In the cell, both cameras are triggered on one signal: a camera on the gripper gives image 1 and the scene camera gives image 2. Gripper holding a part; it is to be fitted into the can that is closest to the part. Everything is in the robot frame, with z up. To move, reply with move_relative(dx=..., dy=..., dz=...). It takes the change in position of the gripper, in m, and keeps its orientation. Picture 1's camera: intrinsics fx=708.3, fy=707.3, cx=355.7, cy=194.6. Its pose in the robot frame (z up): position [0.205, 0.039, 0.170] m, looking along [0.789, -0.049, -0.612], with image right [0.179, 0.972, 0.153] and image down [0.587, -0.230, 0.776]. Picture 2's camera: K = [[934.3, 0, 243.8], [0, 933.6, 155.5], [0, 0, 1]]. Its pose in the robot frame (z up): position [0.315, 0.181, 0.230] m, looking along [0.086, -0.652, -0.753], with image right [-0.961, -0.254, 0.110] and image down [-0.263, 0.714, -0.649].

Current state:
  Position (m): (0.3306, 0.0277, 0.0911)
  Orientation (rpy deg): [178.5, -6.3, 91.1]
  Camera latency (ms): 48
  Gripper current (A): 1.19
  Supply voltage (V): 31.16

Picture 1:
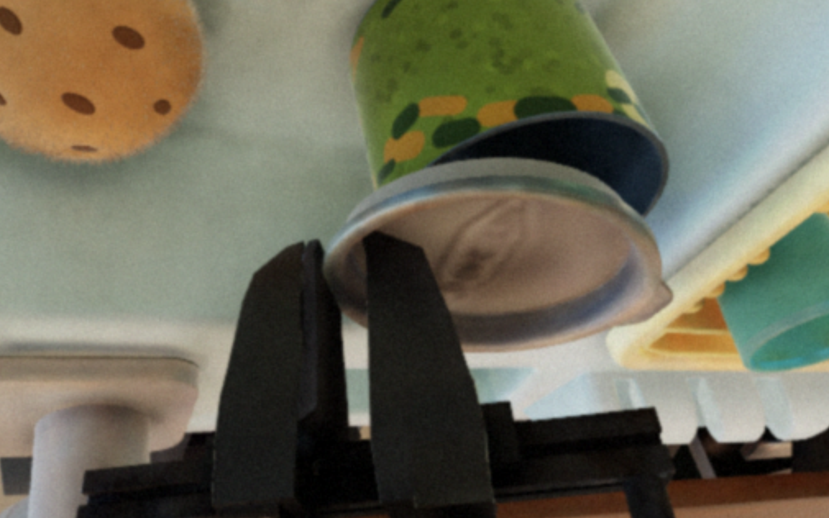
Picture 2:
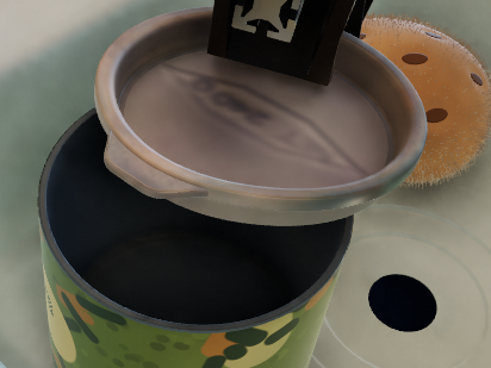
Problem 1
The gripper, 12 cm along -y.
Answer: move_relative(dx=0.0000, dy=-0.1200, dz=0.0000)

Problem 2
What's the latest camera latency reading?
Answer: 48 ms

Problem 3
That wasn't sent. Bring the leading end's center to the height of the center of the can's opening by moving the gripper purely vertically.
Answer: move_relative(dx=0.0000, dy=0.0000, dz=-0.0104)
